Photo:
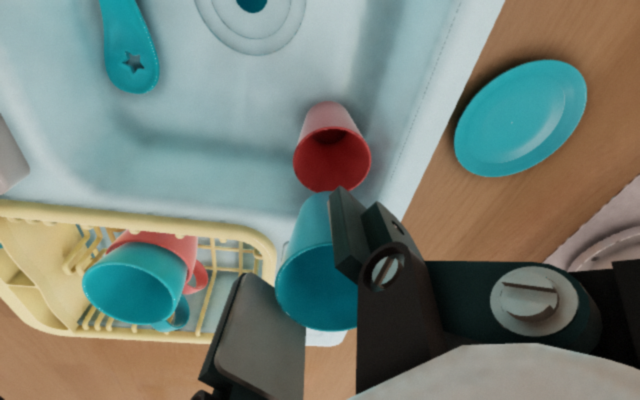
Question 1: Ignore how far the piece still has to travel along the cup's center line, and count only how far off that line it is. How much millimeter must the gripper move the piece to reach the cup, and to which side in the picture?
4 mm to the right
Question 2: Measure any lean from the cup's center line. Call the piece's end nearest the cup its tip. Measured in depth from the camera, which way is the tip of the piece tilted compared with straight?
Away from the camera
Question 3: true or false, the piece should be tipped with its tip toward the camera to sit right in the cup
true
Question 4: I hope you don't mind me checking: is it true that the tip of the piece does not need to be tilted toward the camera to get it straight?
No
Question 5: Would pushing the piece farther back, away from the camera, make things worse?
Yes
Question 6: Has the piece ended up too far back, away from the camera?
Yes
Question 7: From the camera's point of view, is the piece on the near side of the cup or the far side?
The far side.
